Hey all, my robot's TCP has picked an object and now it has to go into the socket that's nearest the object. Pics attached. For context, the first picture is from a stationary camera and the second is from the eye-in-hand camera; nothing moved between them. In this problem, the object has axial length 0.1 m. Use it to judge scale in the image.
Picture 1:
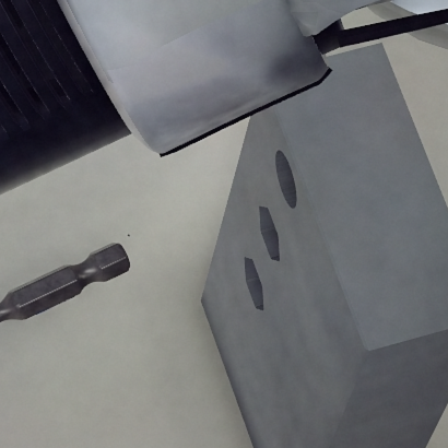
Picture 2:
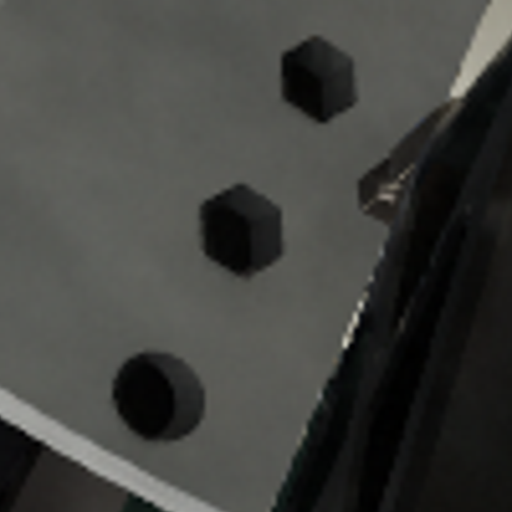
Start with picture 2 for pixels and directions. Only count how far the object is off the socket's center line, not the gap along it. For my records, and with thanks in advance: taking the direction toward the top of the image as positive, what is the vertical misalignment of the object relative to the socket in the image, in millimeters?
-2.2 mm

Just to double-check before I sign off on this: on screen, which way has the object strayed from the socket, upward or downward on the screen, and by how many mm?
Downward, 2.2 mm

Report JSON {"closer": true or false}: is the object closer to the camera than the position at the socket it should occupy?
{"closer": false}

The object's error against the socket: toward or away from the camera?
Away

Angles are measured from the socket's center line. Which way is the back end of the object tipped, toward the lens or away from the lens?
Toward the lens

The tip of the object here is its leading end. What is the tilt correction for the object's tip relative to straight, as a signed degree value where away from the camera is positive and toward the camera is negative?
-4°

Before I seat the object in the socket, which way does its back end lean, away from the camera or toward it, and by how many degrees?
Toward the camera, by 4 degrees.

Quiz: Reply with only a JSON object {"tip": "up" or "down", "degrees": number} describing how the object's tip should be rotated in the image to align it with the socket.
{"tip": "up", "degrees": 9}

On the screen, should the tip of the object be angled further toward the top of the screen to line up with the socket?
Yes
